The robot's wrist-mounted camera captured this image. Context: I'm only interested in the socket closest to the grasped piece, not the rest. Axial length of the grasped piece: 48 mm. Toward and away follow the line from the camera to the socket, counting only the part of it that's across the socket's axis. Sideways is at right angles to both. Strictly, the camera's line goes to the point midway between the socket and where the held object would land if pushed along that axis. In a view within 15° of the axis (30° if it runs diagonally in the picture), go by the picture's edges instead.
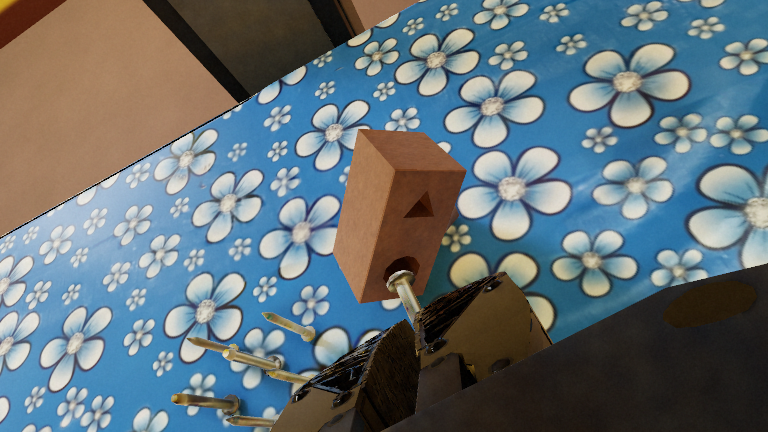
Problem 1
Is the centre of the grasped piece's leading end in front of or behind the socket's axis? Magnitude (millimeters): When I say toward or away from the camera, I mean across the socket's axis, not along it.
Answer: 6.6 mm in front
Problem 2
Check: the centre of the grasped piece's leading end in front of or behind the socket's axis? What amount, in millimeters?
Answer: 6.6 mm in front
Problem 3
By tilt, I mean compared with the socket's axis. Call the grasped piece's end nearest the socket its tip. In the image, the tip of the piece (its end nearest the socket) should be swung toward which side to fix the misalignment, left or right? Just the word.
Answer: left
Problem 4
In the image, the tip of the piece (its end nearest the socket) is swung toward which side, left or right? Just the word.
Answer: right
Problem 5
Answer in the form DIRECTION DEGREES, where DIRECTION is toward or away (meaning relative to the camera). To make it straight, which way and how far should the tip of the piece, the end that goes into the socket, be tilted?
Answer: away 7
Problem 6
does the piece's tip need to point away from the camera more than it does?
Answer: yes
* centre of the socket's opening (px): (401, 271)
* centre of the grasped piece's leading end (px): (398, 276)
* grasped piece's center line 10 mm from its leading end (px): (408, 297)
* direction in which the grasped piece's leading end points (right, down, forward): [-0.34, -0.68, 0.65]
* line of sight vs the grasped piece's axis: 57 degrees
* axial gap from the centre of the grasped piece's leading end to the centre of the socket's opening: 6.7 mm
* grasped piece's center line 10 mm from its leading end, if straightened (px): (409, 294)
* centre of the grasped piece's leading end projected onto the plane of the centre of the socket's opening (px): (391, 265)
